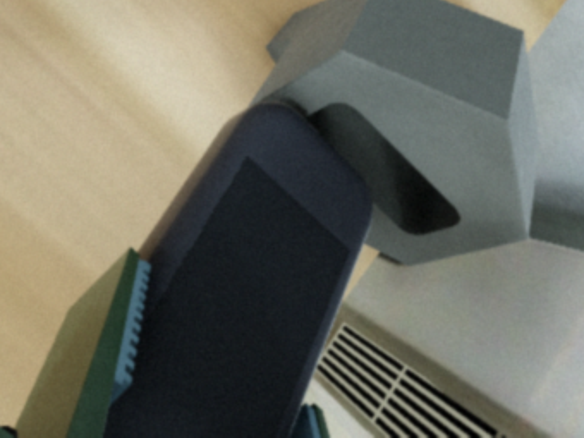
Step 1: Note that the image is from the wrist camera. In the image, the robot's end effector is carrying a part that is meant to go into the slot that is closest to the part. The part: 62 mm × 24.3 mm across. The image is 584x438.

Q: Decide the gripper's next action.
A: Swing the part's back end 4.3° toward the viewer, pivoting on its leading end. Move the part 2.61 cm to the right and 0.20 cm away from the viewer. Then guide it straight in.
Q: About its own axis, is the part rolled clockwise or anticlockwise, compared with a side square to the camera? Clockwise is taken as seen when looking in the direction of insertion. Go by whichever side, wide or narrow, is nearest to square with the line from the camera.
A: clockwise
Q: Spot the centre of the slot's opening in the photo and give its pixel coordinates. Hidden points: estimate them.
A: (379, 172)
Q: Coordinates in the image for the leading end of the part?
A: (312, 144)
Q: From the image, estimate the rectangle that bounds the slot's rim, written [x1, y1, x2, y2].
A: [292, 96, 469, 238]
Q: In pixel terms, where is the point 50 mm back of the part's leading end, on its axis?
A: (251, 261)
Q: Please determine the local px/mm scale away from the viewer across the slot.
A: 1.7
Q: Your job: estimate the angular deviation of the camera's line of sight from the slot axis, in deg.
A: 50.9°
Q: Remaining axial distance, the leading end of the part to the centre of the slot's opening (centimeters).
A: 0.36 cm
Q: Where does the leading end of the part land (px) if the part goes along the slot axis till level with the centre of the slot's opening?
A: (315, 138)
